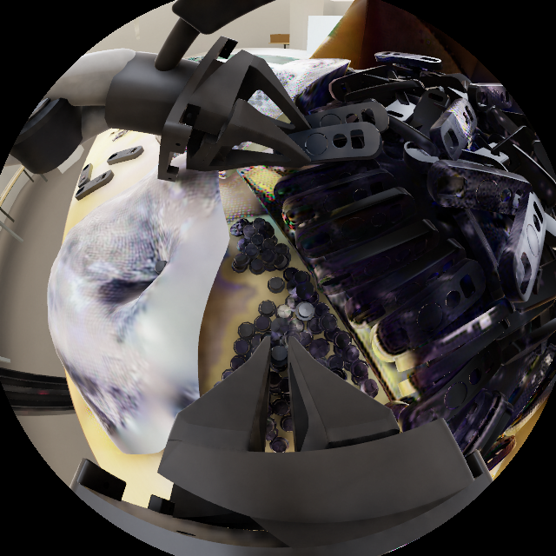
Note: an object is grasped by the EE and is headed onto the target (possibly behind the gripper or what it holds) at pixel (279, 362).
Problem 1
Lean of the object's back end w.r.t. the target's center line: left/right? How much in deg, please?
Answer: Can't tell exactly from this view: somewhere between 2° left and 27° right. I'd look again from closer, or from another side.
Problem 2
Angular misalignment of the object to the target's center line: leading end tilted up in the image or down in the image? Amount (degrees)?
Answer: Hard to tell from this view: probably between 16° down and 46° down. A closer look or another angle would help.
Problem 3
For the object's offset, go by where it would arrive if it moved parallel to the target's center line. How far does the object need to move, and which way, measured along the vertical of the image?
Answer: 4 mm toward the bottom
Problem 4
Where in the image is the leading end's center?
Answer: (279, 356)
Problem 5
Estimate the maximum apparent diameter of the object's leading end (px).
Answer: 22 px
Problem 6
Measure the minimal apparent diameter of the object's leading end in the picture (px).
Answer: 20 px
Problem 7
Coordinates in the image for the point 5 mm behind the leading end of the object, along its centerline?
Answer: (279, 353)
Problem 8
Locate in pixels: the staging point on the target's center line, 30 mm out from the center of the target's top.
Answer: (278, 363)
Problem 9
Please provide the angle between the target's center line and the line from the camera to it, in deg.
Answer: 1°
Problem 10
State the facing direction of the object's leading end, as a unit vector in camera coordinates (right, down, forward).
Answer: [-0.03, 0.70, 0.72]
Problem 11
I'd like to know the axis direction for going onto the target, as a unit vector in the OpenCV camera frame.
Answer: [0.01, 0.39, 0.92]
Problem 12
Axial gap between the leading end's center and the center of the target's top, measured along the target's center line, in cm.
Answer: Can't tell exactly when looking along the axis: probably 0.6 to 2 cm. A side view would settle it.
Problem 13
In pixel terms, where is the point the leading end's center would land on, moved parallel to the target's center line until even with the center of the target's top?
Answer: (279, 356)
